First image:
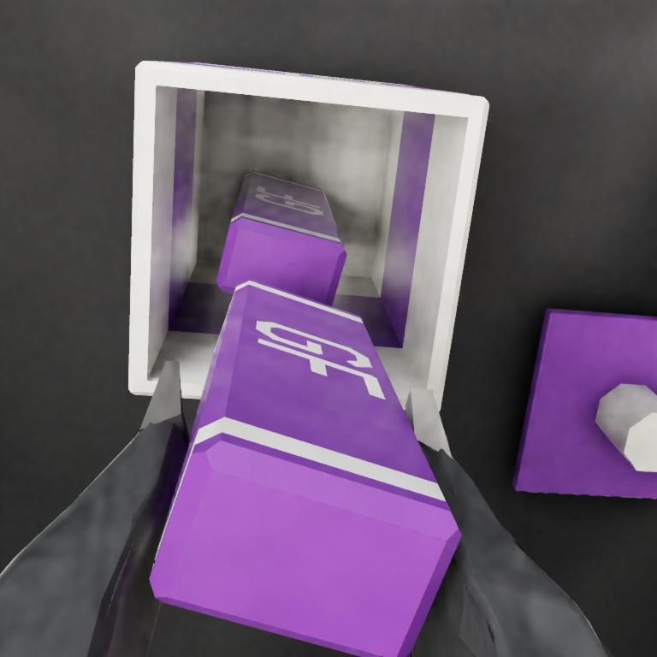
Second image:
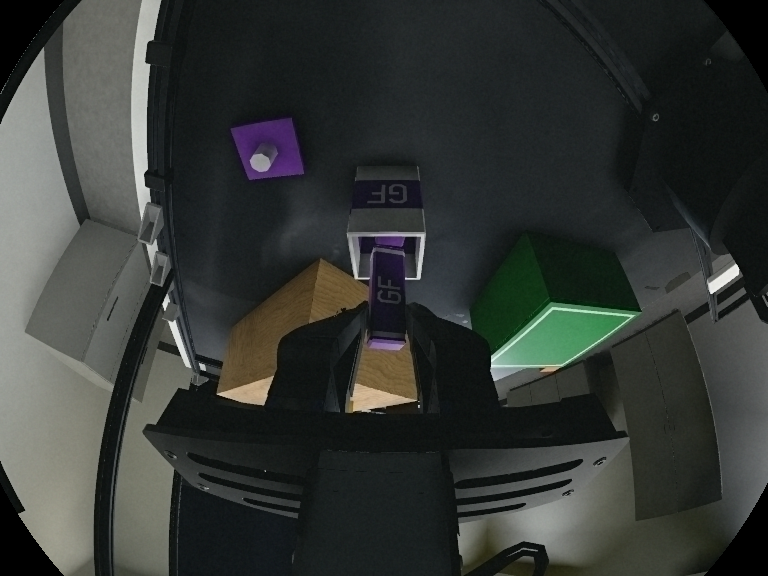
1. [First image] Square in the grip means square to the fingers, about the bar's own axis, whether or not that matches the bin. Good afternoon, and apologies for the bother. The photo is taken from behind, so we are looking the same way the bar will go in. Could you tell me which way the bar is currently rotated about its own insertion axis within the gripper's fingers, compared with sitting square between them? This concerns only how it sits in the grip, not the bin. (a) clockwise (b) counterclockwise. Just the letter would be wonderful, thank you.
a
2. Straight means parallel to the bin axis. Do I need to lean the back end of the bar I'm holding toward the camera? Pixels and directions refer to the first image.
No.
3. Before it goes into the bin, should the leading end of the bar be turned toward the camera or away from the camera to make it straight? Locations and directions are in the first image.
toward
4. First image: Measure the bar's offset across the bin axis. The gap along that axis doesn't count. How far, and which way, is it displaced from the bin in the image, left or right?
2 mm left
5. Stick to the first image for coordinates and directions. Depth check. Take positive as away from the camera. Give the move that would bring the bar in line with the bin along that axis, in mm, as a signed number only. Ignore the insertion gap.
-11
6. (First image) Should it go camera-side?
Yes.
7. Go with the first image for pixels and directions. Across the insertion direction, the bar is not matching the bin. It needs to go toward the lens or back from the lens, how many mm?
Toward the lens, 11 mm.
